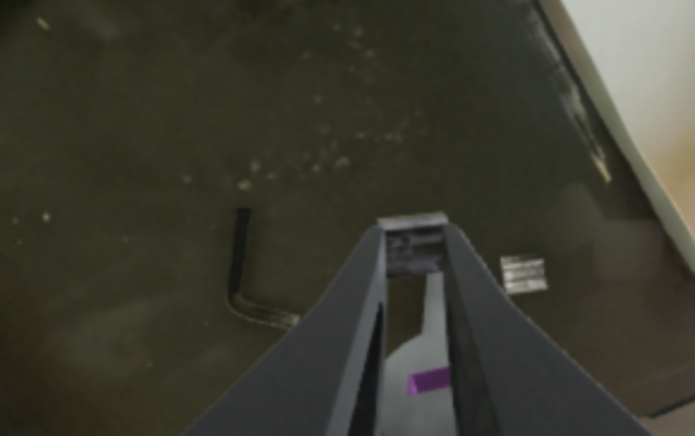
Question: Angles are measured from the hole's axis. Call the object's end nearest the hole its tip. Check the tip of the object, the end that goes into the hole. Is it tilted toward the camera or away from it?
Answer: Away from it
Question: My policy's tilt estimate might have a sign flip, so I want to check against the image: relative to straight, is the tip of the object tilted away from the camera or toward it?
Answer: The tip is tilted away from the camera.
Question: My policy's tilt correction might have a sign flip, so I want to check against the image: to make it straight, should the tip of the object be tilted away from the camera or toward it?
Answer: The tip should be tilted toward the camera.
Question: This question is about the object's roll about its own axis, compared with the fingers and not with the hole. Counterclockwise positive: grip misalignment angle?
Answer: +11°
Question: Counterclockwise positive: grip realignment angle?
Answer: -11°
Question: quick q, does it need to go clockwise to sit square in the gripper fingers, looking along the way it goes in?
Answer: yes
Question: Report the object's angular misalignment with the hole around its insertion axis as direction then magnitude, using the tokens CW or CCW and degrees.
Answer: CCW 12
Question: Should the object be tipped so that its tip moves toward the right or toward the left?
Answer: Its tip should move toward the right.
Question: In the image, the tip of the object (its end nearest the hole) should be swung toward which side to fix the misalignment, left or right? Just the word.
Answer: right
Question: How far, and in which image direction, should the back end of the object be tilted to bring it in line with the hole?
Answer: 14° to the left
